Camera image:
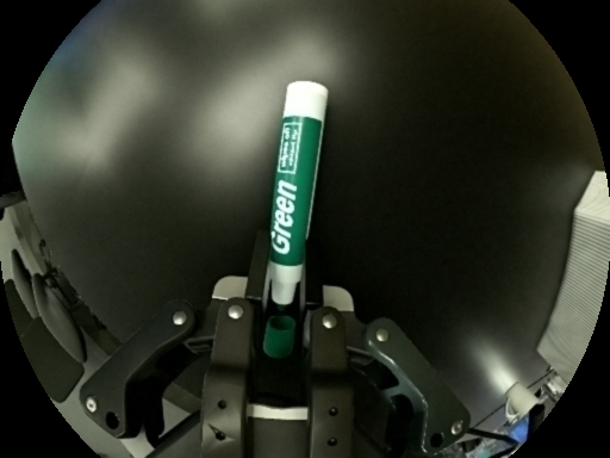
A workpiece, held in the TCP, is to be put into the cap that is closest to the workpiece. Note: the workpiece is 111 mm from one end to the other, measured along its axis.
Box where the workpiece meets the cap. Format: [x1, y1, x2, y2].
[220, 240, 340, 360]
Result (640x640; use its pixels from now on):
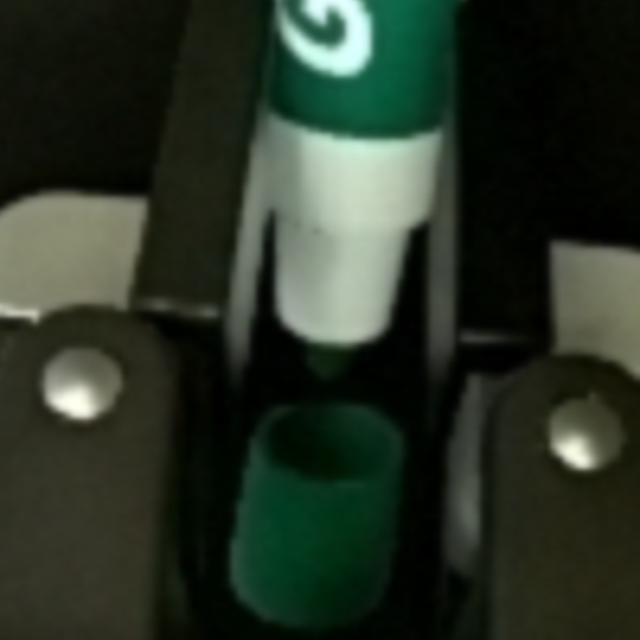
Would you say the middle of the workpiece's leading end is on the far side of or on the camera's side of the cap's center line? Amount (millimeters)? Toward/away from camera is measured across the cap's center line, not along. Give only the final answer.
Camera's side, 1 mm
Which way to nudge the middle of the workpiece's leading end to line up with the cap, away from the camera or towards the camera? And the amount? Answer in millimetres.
Away, 1 mm
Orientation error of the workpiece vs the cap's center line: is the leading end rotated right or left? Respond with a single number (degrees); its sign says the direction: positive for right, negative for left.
-1
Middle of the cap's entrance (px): (329, 439)
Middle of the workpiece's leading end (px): (328, 371)
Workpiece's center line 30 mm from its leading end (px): (355, 105)
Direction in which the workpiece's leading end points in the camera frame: [-0.13, 0.96, 0.24]
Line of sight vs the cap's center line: 50 degrees
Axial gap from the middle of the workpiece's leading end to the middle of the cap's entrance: 10 mm
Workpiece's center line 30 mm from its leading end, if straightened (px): (352, 105)
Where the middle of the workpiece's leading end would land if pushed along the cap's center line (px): (322, 442)
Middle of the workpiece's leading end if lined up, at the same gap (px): (335, 368)
